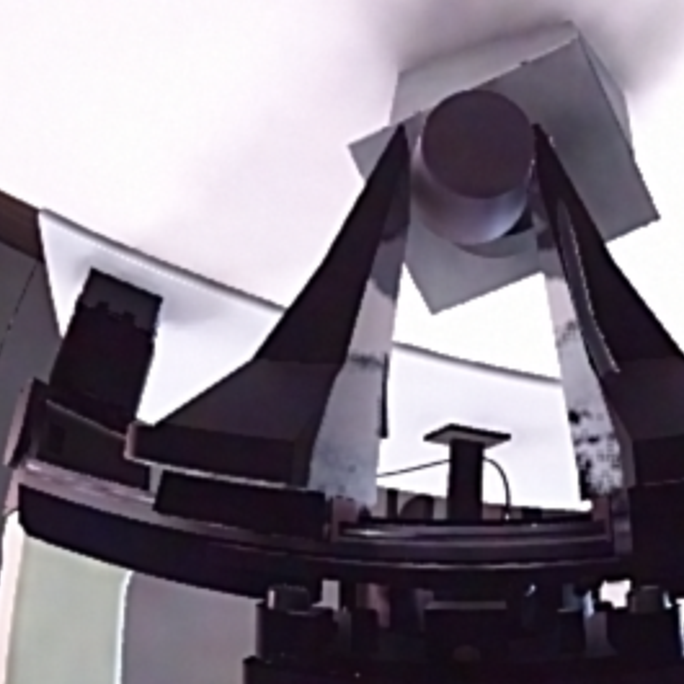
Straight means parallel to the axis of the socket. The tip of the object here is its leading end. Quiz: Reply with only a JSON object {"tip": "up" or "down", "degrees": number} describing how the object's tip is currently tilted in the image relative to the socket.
{"tip": "down", "degrees": 24}
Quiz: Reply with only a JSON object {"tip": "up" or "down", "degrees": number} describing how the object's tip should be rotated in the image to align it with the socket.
{"tip": "up", "degrees": 24}
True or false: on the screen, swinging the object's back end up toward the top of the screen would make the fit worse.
True
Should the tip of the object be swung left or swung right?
It should be swung right.
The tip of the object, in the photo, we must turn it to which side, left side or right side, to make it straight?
right
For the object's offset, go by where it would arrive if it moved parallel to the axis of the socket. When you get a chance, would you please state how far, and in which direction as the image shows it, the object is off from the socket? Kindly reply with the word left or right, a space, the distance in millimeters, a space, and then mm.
left 5.2 mm
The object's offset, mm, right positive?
-5.2 mm
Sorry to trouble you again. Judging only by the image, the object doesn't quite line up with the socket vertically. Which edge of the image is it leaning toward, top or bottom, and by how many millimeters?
Top, 4.0 mm
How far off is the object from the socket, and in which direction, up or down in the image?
4.0 mm up
